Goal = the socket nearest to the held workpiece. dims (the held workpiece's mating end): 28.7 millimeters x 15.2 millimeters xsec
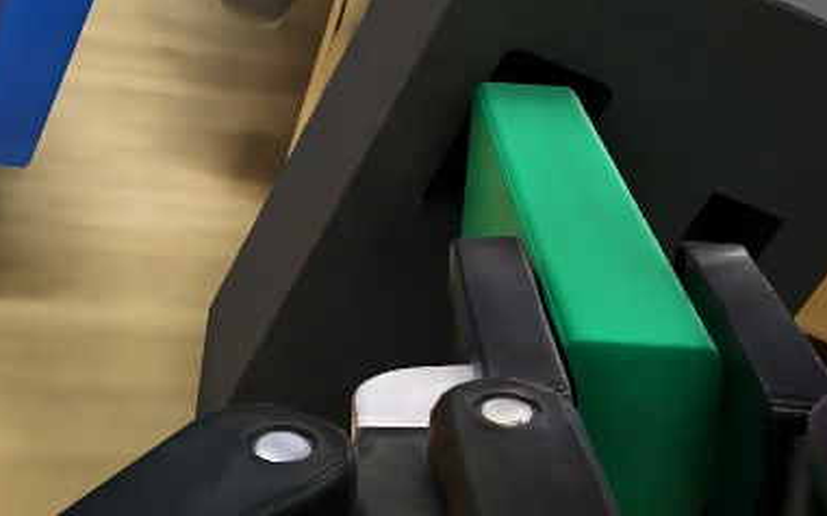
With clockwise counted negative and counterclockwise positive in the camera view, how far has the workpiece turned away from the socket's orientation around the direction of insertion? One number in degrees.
+21°
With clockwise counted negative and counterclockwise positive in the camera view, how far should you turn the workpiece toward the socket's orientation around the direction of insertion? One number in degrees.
-21°
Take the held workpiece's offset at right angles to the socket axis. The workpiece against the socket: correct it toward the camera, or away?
toward the camera
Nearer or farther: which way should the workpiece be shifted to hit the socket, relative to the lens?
Nearer
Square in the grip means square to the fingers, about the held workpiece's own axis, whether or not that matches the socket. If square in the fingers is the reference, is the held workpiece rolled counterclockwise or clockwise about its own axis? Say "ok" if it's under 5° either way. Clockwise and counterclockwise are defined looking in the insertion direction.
ok
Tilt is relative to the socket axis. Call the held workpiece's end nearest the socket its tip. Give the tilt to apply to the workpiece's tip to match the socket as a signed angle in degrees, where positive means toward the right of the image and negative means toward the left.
+3°
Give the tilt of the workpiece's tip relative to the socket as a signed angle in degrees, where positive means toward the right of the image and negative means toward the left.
-3°
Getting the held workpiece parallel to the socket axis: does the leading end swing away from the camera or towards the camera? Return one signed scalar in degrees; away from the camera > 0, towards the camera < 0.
-13
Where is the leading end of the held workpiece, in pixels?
[517, 175]
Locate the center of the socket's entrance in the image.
[513, 149]
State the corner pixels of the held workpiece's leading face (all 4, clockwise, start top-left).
[474, 80], [577, 86], [558, 267], [458, 261]
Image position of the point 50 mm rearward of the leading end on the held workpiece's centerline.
[564, 310]
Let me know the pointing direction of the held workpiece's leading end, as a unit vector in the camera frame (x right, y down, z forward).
[0.05, -0.27, 0.96]
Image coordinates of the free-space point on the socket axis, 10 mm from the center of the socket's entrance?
[520, 185]
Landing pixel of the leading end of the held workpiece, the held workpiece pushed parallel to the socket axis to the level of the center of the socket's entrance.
[514, 162]
